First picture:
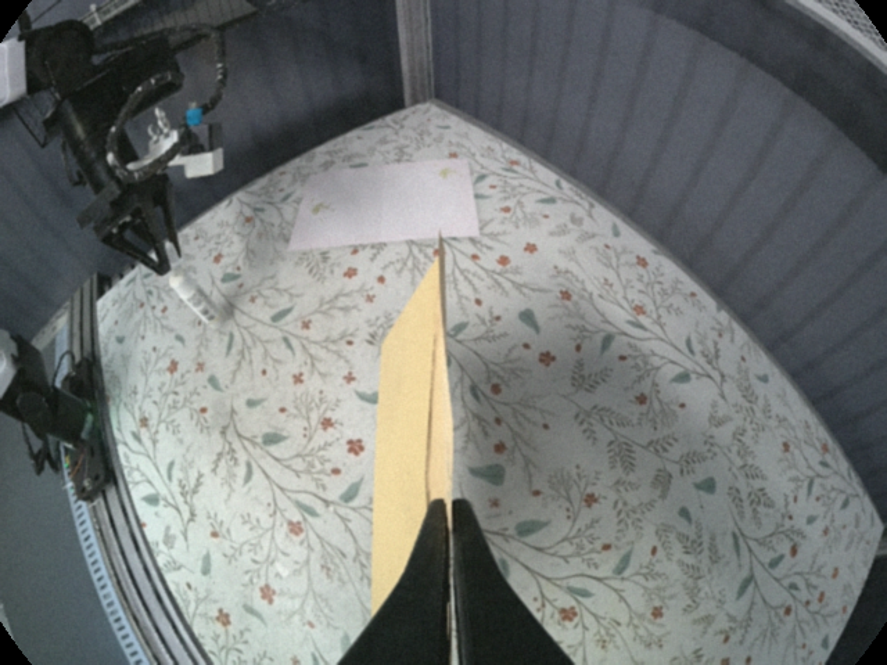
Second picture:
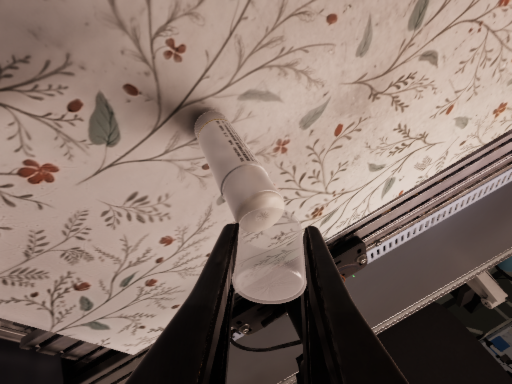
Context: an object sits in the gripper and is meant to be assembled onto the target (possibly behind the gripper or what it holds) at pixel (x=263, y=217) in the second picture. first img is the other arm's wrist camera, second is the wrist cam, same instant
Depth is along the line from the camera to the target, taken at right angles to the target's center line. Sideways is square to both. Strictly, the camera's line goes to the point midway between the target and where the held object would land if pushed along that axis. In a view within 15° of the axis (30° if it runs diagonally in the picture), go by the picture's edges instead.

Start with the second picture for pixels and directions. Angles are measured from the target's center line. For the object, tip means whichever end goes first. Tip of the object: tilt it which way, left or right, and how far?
22° to the left
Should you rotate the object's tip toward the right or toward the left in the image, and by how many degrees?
Toward the left, 22°
